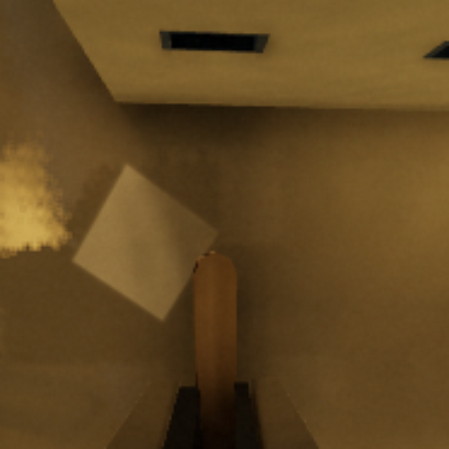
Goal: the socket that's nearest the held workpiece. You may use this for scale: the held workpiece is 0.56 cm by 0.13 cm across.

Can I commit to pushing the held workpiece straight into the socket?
No. Twist the held workpiece 9° counterclockwise, as seen from its rear end. Then push it straight in.
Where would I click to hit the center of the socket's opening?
[213, 42]
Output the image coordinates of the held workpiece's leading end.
[214, 251]
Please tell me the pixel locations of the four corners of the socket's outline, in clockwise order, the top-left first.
[169, 32], [259, 35], [254, 51], [171, 48]
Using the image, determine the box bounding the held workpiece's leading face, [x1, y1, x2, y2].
[195, 250, 232, 251]
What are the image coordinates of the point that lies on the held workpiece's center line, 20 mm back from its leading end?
[216, 400]
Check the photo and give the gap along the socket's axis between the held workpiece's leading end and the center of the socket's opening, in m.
0.0219 m
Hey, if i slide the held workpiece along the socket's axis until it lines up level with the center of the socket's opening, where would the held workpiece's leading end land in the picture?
[213, 43]
